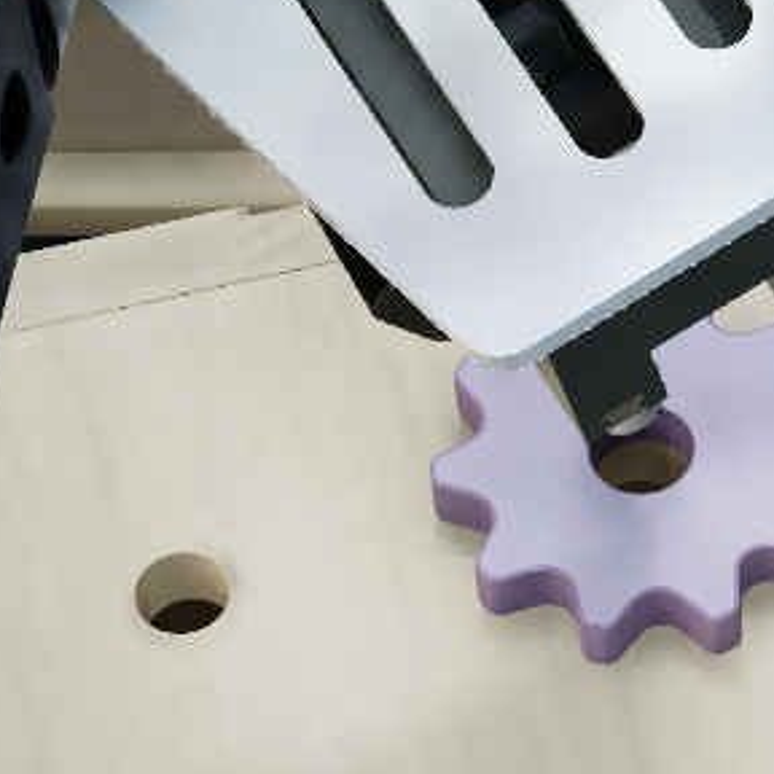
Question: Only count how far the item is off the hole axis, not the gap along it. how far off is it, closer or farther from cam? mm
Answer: farther, 3.7 mm

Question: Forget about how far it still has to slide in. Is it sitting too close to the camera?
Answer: No

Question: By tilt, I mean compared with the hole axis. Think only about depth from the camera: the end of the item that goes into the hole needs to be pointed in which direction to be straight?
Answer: Toward the camera

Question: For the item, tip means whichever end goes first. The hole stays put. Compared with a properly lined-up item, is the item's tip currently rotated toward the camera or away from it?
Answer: The tip is rotated 5° away from the camera.

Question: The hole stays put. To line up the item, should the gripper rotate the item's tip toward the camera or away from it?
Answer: Rotate the tip 5° toward the camera.

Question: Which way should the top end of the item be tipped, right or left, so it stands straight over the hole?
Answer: It should be tipped right.

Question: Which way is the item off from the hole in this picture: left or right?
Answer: left
